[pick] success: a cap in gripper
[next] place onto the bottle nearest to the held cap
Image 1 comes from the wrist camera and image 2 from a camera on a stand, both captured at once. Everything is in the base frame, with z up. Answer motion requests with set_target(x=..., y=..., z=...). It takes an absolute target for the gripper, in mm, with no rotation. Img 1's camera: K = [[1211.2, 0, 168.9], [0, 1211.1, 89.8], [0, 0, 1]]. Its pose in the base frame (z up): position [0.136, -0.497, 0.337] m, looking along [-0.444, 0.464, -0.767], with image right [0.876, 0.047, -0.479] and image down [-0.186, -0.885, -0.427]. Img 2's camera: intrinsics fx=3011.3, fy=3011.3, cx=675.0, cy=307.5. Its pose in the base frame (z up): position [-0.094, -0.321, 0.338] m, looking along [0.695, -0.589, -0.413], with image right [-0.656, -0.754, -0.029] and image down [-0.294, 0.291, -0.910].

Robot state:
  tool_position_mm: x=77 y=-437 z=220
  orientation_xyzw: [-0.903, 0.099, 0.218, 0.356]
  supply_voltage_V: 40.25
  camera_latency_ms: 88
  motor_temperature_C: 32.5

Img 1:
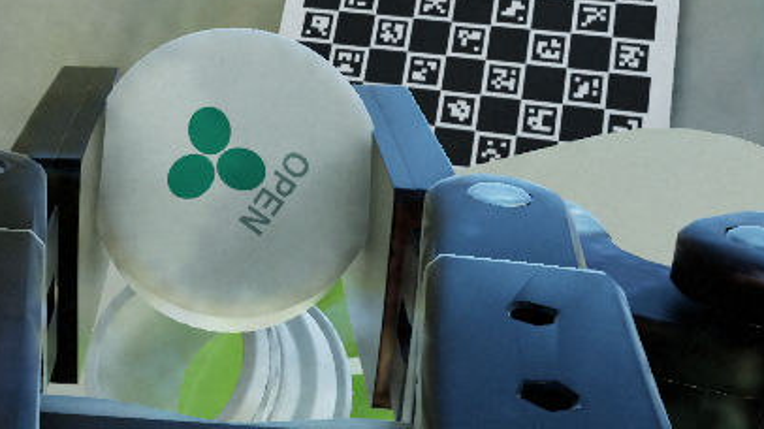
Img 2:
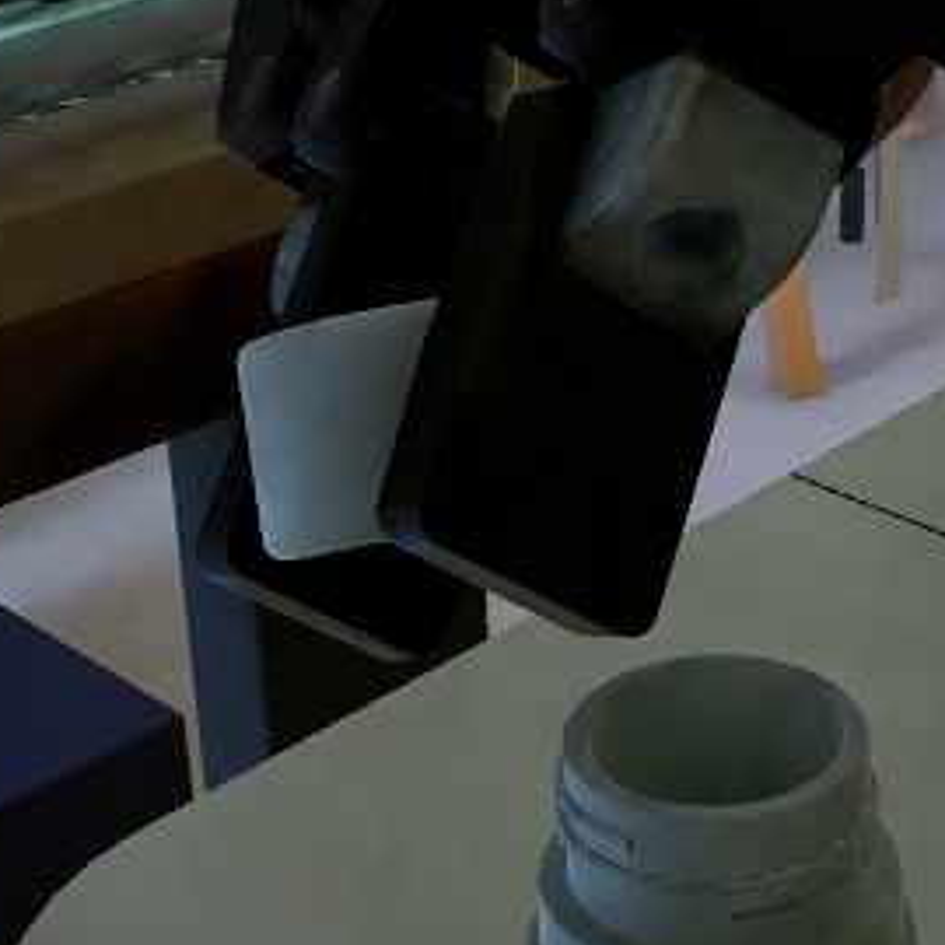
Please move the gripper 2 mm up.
set_target(x=77, y=-437, z=222)
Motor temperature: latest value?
32.5 C
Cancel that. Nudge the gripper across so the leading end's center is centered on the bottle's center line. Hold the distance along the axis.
set_target(x=60, y=-449, z=220)
